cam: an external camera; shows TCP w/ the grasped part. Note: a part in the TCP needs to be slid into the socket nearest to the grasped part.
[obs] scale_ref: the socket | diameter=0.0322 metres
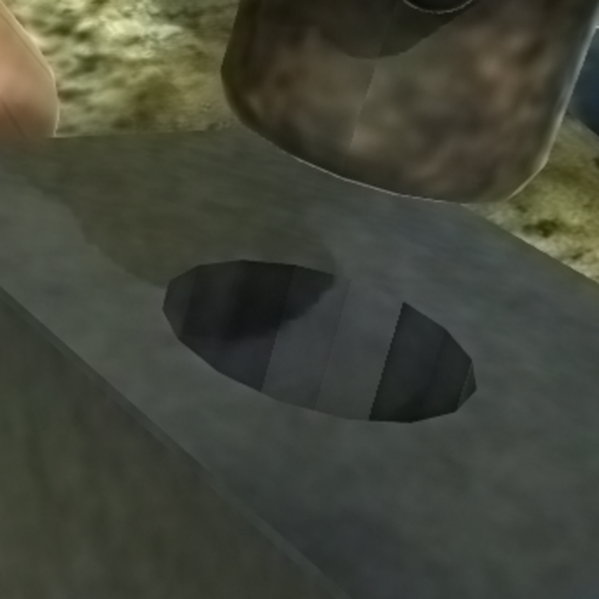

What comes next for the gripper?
Tilt the part's back end 2 deg to the left, pivoting on its leading end. Move the part 11.0 mm away from the viewer. Then slide it straight in.

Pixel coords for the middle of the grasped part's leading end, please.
(368, 149)

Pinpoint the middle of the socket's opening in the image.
(319, 334)

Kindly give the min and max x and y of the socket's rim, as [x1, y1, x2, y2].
[163, 260, 476, 422]

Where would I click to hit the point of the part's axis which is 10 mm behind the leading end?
(402, 45)

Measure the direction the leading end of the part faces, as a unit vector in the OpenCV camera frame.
[-0.26, 0.93, 0.27]

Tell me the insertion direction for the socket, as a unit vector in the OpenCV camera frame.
[-0.22, 0.93, 0.29]

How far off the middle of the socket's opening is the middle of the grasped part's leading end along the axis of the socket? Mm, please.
23.5 mm

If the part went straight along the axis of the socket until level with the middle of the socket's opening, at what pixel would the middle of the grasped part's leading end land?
(303, 381)
